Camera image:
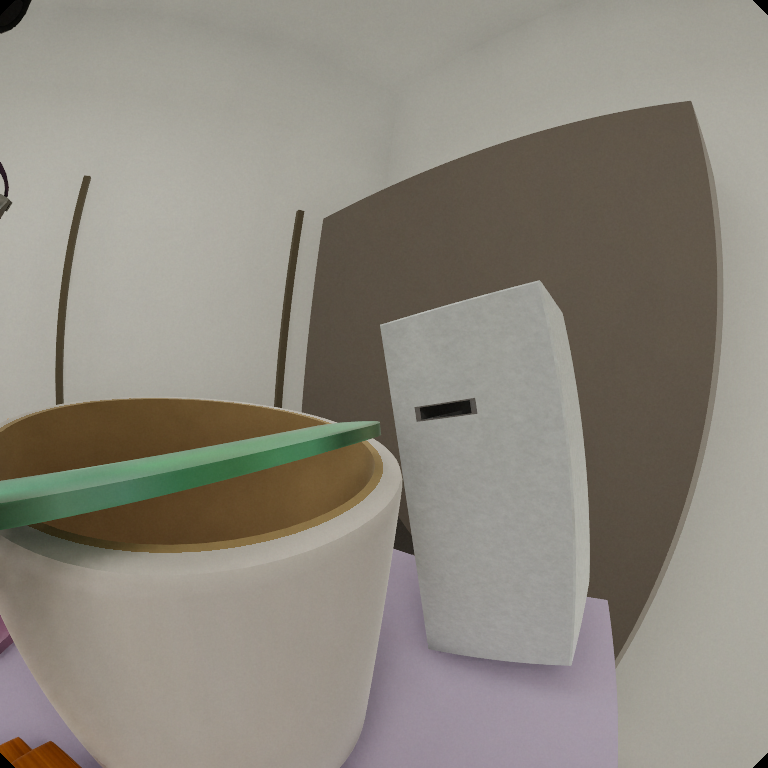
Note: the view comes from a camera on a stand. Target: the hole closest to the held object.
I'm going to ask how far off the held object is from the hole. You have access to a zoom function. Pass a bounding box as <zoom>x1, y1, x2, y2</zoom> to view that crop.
<zoom>160, 240, 590, 670</zoom>
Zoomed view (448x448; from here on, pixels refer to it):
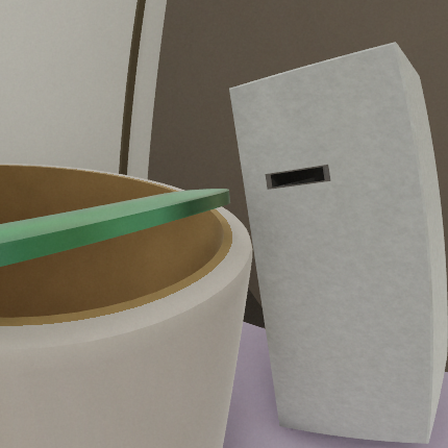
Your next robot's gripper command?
Twist the held object 4° counterclockwise, as seen from its back end. Then slide it straight in.
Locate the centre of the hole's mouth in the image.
(296, 177)
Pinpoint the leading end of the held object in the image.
(210, 194)
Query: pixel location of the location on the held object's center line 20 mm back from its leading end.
(120, 216)
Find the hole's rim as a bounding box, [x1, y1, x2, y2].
[270, 166, 324, 187]
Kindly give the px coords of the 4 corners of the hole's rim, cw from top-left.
(270, 174), (322, 166), (324, 180), (272, 187)
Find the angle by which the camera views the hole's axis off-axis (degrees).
25
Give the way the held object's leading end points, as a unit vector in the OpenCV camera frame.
[0.54, -0.05, 0.84]
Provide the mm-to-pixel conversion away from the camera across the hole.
3.7
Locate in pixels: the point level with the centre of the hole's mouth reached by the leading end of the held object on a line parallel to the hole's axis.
(295, 177)
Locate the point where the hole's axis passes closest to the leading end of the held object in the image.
(212, 195)
